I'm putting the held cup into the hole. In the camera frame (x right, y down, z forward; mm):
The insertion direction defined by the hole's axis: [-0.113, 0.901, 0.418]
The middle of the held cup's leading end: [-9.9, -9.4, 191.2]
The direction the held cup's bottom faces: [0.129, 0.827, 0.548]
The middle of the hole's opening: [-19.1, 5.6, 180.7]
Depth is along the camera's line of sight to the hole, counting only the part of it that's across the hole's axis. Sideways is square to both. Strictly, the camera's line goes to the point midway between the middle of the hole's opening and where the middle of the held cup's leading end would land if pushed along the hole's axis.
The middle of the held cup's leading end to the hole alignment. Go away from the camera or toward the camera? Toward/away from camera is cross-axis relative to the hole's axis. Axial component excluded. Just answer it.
Toward

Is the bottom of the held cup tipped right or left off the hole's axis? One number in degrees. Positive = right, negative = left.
14

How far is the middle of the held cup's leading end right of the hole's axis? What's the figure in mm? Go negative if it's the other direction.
8.6

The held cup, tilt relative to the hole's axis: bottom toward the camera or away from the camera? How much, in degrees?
Away, 8°
